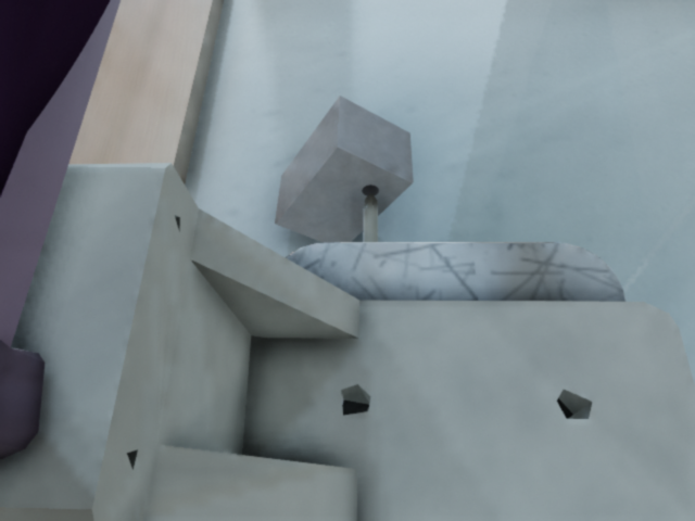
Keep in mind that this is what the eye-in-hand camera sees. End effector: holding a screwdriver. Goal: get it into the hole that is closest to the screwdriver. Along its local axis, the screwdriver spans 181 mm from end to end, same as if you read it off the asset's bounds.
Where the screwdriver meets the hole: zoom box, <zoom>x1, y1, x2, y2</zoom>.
<zoom>310, 140, 420, 250</zoom>
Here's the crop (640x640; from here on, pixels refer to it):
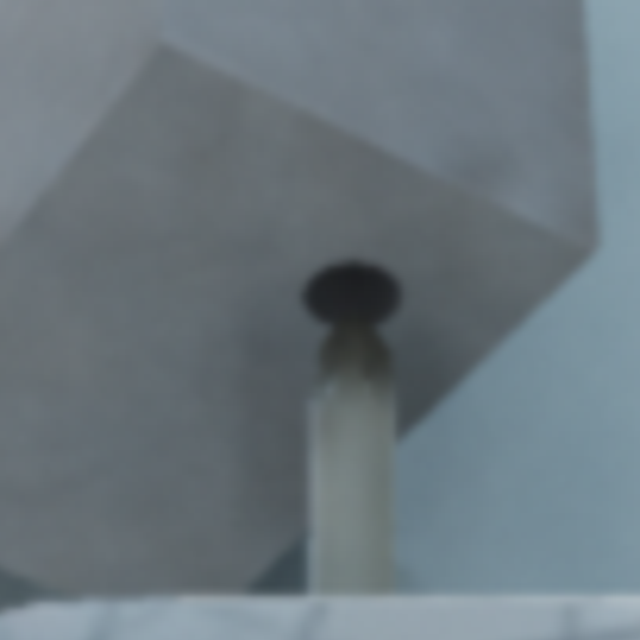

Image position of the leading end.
(354, 318)

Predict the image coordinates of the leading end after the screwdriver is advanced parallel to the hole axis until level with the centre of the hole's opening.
(354, 293)

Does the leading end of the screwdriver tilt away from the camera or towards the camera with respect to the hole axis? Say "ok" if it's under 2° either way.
towards

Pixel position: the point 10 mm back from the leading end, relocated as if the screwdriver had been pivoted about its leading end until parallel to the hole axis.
(354, 438)

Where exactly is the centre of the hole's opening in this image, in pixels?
(352, 296)

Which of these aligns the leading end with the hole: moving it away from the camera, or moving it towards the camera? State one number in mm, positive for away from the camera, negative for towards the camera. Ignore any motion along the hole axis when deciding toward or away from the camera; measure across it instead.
0

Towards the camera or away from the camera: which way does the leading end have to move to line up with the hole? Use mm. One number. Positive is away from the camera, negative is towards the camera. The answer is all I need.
0

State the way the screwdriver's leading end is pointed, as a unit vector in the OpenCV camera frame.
[0.03, -0.90, 0.44]
